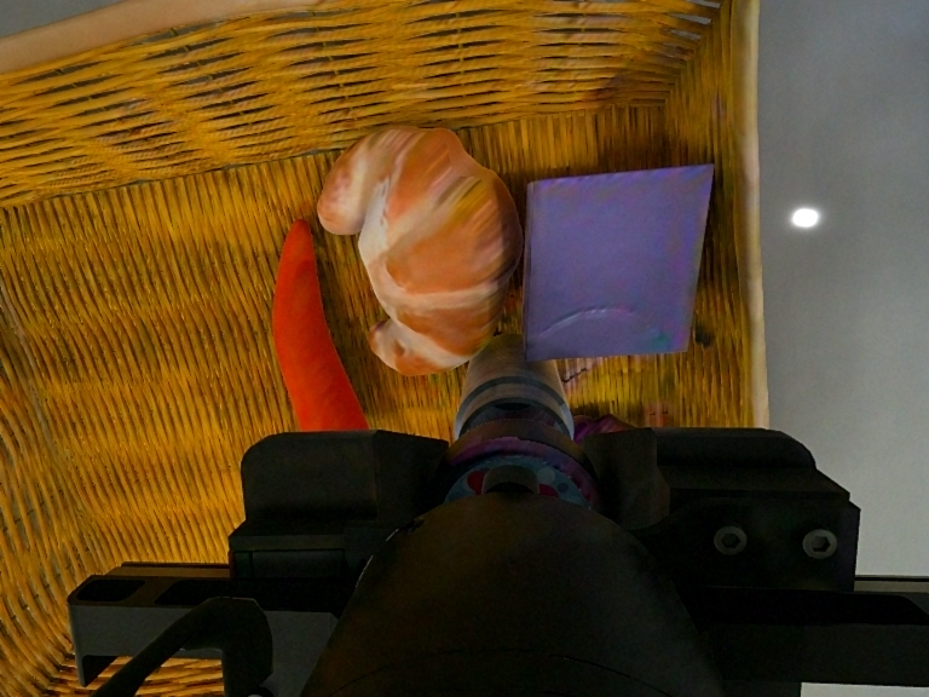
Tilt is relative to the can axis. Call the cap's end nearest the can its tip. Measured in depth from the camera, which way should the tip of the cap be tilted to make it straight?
Toward the camera
